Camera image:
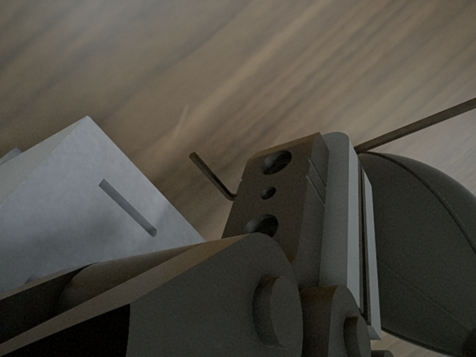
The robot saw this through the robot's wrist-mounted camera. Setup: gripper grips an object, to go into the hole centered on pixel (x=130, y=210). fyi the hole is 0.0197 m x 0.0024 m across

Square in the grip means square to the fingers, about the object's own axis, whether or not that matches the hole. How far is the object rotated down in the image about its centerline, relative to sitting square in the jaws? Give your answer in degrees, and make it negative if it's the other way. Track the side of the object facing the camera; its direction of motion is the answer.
10

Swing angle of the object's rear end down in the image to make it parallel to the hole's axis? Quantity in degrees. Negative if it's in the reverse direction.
5

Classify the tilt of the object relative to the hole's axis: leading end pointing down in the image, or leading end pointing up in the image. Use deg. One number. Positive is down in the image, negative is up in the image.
5

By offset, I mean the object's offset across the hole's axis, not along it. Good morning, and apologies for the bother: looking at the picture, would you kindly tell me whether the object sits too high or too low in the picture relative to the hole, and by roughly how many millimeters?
Too high, by 0.9 mm

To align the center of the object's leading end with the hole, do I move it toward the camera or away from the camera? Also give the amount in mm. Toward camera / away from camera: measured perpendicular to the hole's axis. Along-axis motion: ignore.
toward, 9.9 mm

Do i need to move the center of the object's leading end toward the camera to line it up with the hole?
yes

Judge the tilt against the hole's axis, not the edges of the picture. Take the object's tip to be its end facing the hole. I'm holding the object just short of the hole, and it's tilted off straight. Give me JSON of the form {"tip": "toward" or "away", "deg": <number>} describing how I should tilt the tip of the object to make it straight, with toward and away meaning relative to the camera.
{"tip": "away", "deg": 10}

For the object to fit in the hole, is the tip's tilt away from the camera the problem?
No

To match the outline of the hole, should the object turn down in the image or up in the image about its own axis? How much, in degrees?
up, 11 degrees

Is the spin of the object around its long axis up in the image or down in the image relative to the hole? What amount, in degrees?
down, 11 degrees

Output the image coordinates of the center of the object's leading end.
[209, 181]

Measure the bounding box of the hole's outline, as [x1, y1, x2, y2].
[98, 178, 158, 238]

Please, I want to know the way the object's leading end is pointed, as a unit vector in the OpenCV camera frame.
[-0.86, 0.36, 0.37]

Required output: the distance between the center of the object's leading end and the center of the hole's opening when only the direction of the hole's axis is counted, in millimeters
17.8 mm

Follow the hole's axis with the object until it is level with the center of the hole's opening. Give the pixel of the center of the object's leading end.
[157, 197]

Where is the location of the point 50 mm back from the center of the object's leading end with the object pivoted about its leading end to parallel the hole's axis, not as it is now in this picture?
[446, 107]
